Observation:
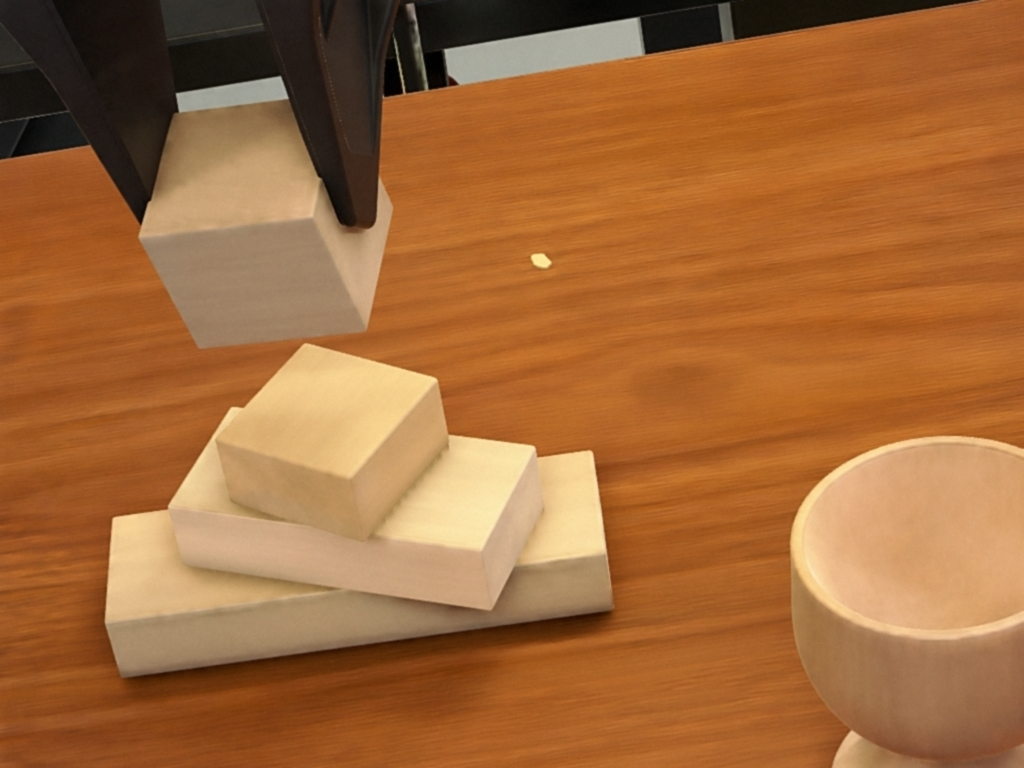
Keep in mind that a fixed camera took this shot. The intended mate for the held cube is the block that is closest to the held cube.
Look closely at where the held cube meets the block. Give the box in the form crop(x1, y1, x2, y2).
crop(40, 50, 530, 540)
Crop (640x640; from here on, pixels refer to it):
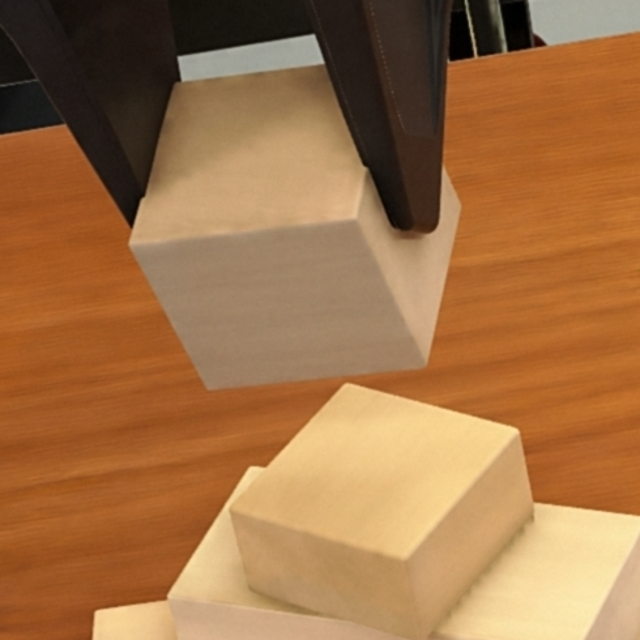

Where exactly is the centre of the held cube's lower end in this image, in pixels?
(336, 298)

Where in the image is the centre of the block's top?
(373, 466)

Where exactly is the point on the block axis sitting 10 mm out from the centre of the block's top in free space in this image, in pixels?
(360, 408)

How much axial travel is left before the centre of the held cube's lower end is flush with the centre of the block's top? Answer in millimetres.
29 mm

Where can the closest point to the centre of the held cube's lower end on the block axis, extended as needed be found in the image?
(335, 295)

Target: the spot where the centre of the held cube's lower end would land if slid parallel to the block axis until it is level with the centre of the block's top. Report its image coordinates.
(374, 469)

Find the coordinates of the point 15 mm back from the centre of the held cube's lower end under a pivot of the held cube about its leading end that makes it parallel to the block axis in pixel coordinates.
(315, 204)

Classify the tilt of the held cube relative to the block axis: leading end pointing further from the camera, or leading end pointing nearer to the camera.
Further

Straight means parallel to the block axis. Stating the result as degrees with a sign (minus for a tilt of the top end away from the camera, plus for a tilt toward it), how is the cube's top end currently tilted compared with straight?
+7°

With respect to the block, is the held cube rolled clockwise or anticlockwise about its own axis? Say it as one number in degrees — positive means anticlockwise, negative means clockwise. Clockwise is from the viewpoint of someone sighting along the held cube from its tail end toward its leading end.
21

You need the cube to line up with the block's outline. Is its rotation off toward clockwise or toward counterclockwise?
It's off toward counterclockwise.

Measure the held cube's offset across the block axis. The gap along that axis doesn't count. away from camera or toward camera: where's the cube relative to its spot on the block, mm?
toward camera, 1 mm

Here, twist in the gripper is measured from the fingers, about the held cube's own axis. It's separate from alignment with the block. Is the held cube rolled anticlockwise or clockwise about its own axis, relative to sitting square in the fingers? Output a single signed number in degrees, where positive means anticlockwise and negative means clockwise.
-2

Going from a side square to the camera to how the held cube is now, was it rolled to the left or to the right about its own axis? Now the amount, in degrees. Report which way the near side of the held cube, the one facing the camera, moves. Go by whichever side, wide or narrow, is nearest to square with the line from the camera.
29 degrees left

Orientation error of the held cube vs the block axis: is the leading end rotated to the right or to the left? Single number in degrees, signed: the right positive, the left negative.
10

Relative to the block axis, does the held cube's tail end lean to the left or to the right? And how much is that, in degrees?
10 degrees left

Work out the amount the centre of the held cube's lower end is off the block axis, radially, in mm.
1
